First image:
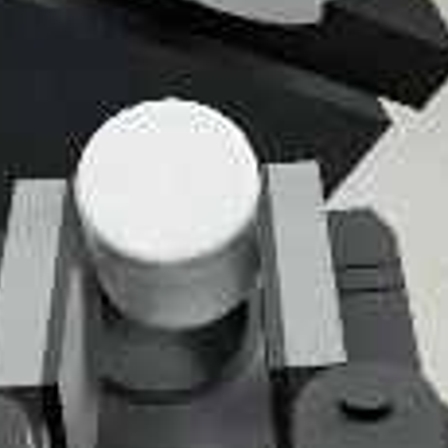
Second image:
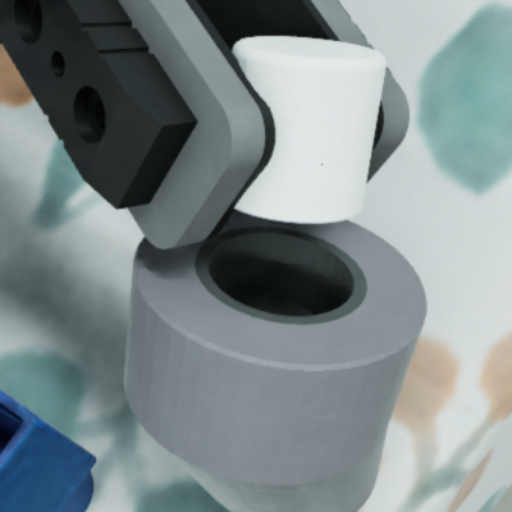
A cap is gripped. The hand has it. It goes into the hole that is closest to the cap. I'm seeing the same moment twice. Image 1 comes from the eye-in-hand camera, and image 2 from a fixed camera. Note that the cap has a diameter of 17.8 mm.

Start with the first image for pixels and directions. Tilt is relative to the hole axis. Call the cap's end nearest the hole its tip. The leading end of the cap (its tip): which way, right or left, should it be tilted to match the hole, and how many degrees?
Left, 5°
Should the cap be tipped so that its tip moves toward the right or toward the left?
Its tip should move toward the left.
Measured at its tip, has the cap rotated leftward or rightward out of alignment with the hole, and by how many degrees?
Rightward, 5°
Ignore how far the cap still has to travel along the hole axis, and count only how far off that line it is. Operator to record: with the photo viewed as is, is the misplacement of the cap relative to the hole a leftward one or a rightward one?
Rightward
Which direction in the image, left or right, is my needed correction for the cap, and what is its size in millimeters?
Left, 2 mm
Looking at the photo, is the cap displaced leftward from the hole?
No
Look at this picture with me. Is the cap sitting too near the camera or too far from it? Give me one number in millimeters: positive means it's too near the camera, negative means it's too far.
-1 mm
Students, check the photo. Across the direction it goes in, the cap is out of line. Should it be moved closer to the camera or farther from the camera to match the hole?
Closer
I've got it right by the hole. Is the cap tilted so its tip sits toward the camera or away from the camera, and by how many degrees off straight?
Tip away from the camera, 11°
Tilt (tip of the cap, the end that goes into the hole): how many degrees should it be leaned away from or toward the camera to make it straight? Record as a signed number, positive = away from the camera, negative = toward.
-11°
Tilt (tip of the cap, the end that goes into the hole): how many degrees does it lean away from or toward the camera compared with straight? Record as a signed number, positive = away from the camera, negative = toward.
11°
